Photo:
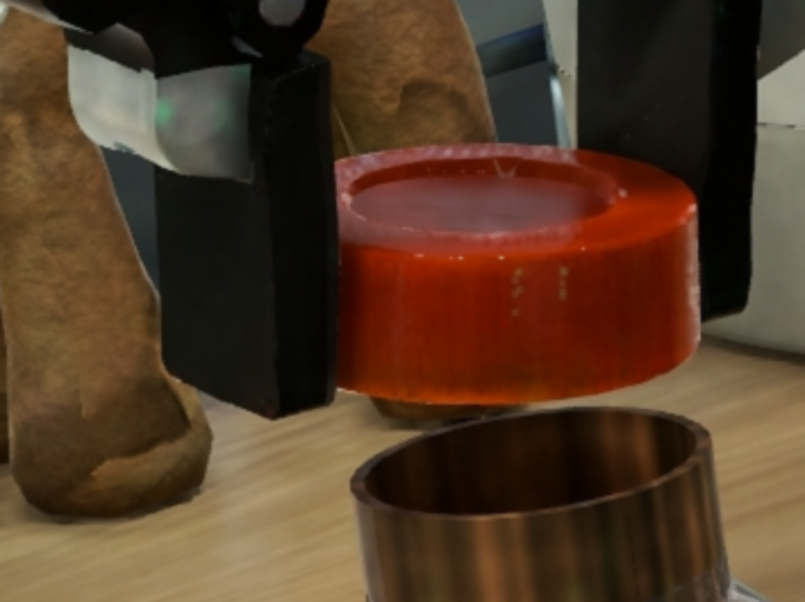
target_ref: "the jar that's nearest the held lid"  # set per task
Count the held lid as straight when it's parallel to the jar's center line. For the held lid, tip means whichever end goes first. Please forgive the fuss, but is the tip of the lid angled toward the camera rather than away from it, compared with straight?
No
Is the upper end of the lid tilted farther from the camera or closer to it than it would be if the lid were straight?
closer
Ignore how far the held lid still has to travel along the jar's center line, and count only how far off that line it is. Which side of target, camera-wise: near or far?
Far.
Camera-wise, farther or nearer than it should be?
Farther
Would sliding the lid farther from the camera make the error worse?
Yes
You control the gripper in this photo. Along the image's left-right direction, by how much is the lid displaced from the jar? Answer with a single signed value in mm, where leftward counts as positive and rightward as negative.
+3.0 mm
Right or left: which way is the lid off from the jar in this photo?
It's off to the left.
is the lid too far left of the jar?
yes
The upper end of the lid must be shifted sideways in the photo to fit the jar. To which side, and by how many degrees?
Left, 7°
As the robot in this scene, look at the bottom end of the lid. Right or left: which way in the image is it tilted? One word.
left
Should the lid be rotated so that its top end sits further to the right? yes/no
no
